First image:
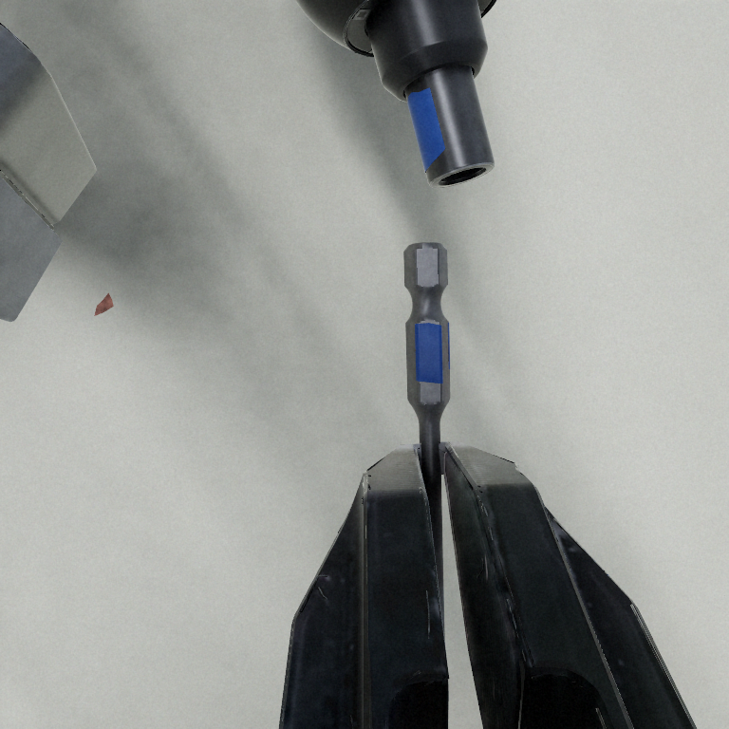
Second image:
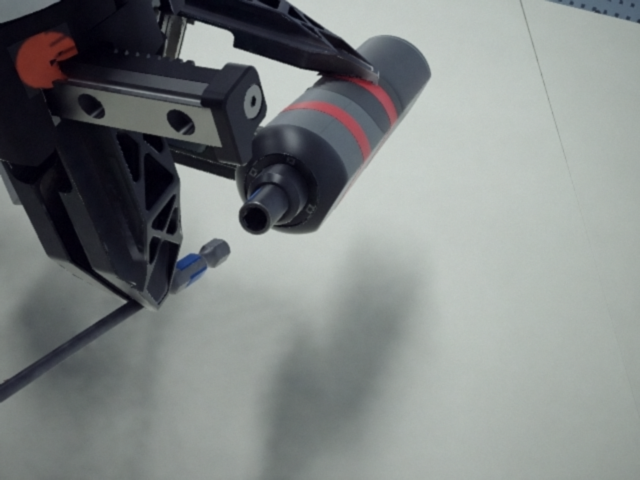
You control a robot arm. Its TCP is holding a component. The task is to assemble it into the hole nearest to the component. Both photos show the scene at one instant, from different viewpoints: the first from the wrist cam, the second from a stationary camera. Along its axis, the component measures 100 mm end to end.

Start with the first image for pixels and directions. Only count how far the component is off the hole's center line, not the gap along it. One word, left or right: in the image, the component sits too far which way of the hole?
left
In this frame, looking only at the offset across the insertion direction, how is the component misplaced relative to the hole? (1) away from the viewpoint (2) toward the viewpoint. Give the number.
1
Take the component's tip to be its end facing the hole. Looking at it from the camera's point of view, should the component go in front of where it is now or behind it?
front
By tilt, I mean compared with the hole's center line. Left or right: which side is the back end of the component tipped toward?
Left
